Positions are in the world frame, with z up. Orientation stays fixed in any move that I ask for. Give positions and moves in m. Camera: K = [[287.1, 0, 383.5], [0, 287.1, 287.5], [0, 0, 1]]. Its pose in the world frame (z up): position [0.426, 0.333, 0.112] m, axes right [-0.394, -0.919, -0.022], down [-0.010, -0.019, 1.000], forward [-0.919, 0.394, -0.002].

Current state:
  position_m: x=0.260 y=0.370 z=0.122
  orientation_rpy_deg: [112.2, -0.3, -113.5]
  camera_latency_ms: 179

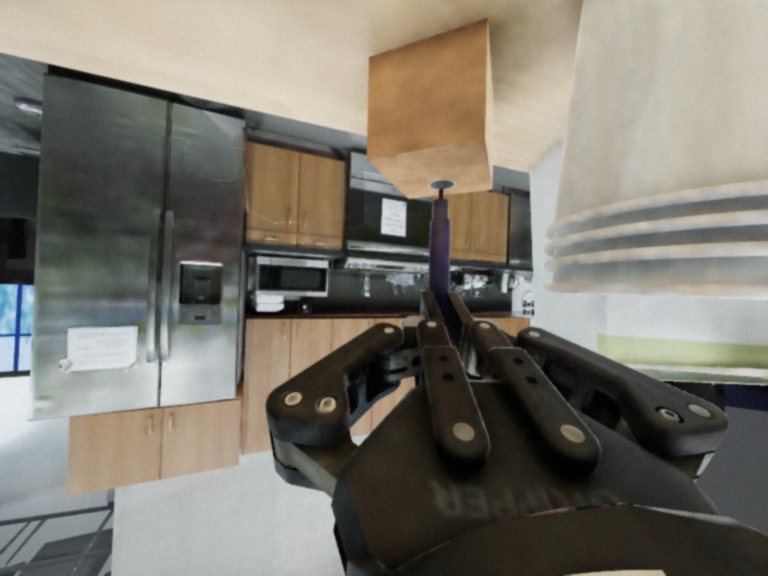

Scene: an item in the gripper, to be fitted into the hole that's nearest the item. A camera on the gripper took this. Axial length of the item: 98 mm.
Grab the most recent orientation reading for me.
[112.2, -0.3, -113.5]
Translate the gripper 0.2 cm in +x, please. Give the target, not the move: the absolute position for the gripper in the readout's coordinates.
x=0.262 y=0.370 z=0.122
